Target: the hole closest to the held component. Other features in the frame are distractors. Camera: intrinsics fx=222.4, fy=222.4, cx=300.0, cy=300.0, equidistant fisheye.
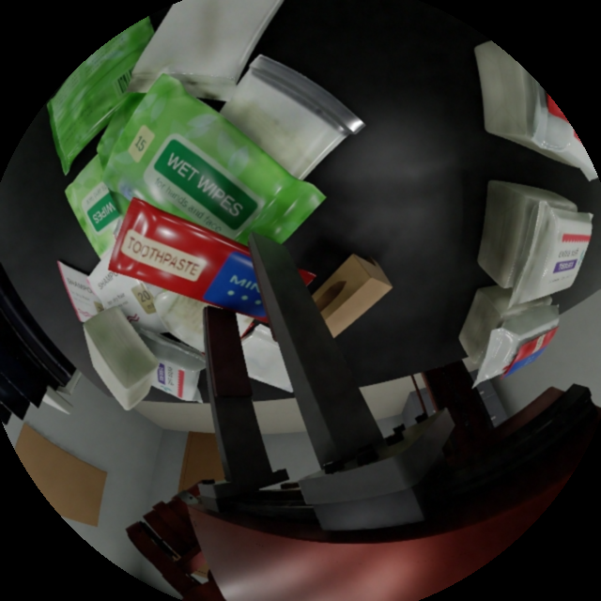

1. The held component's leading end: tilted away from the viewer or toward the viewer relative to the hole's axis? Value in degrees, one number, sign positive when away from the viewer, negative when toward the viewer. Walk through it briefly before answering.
If it were straight, the held component would be seen about 46° from end-on
It's seen about 56° from end-on
Its rear end leans 56 - 46 = 10° away from the viewer, so its leading end points toward the viewer
So: -10
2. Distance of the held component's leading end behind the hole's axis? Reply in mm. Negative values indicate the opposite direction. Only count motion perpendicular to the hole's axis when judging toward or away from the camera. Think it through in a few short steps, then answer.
Leading end at (291, 301), hole at (319, 305)
Gap along the axis ≈ 20.7 mm
Pushed straight in, it lands at (312, 304)
Its miss has a component of 6.4 px away from the viewer
Scale that way ≈ 1.15 px/mm
Offset = 6.4 / 1.15 = 5.6 mm
So: 5.6
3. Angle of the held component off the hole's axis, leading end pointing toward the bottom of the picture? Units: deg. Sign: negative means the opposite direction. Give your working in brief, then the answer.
Leading end at (291, 301)
50 mm back along its center line: (214, 274)
If it were straight, that would be at (216, 291)
The difference has a component of 16.9 px toward the top of the picture
At about 2.04 px/mm, that's 16.9 / 2.04 = 8.3 mm
Its rear end leans asin(8.3 / 50) = 10° that way, so its leading end points toward the bottom of the picture
So: 10
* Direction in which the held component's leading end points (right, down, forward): [0.76, 0.28, 0.59]
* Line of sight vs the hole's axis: 38 degrees
